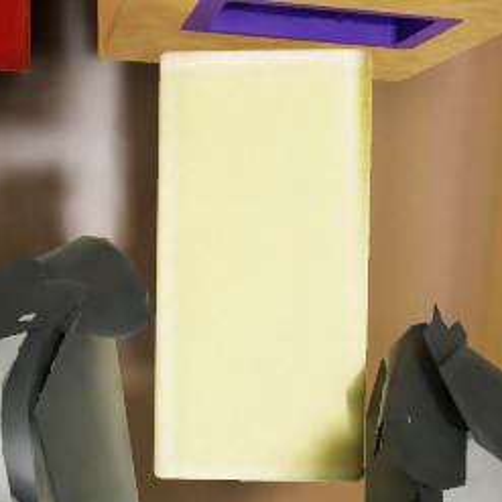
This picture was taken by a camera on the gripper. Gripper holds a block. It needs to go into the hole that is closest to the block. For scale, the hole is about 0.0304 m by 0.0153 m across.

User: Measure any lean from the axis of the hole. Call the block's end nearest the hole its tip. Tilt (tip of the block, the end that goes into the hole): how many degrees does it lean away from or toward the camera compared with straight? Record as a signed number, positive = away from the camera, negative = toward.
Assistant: 9°
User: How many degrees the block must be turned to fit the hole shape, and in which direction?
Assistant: 19° clockwise
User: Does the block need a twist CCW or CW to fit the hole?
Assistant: It needs a 19° twist CW.
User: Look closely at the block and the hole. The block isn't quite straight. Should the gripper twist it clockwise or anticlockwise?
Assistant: clockwise
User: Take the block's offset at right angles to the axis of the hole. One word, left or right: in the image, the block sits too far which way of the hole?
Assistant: left
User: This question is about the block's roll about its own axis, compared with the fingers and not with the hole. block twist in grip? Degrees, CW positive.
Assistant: -3°
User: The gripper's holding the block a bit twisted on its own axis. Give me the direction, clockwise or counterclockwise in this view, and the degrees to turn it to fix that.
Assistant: Clockwise, 3°
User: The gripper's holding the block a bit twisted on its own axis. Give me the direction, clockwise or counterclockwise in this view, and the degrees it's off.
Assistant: Counterclockwise, 3°
